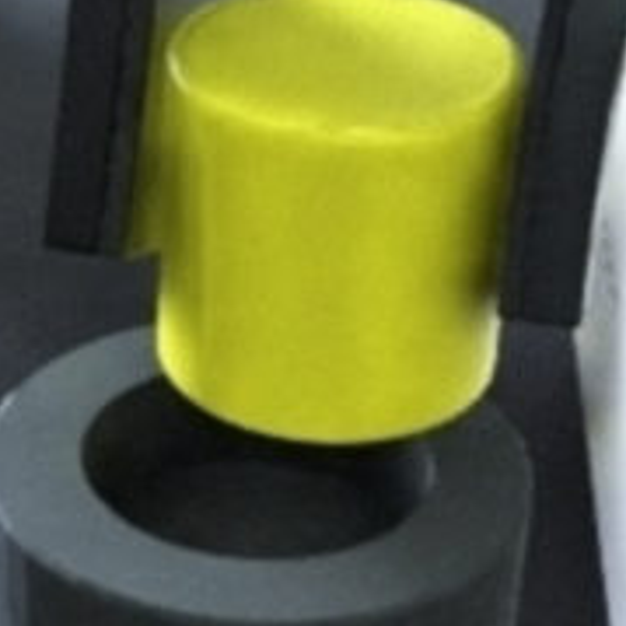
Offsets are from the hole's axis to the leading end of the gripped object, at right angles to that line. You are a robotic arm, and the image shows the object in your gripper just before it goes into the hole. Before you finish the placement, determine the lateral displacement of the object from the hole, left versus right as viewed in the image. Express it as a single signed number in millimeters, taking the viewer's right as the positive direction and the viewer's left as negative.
+6 mm

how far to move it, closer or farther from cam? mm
closer, 8 mm

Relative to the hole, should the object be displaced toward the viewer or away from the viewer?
Toward the viewer
